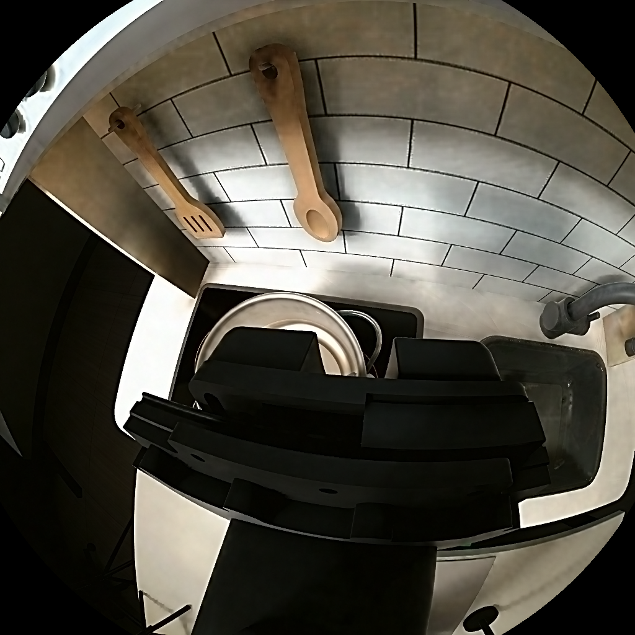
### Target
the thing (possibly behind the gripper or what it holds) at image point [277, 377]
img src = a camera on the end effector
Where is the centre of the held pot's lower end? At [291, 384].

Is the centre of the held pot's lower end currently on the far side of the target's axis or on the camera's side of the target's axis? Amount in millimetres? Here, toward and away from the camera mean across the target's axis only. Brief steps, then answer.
Leading end at [291, 384], target at [277, 377]
Gap along the axis ≈ 42.2 mm
Pushed straight on, it lands at [303, 388]
Its miss has a component of 27.4 px towards the camera
Scale that way ≈ 0.95 px/mm
Offset = 27.4 / 0.95 = 28.8 mm
Answer: 28.8 mm to the camera's side

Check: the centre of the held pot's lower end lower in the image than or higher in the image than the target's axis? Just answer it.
Lower
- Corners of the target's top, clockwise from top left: [204, 286], [418, 313], [389, 490], [166, 421]
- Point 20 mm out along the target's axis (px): [271, 375]
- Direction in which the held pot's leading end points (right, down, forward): [0.17, 0.33, 0.93]
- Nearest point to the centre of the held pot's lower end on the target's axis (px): [262, 371]
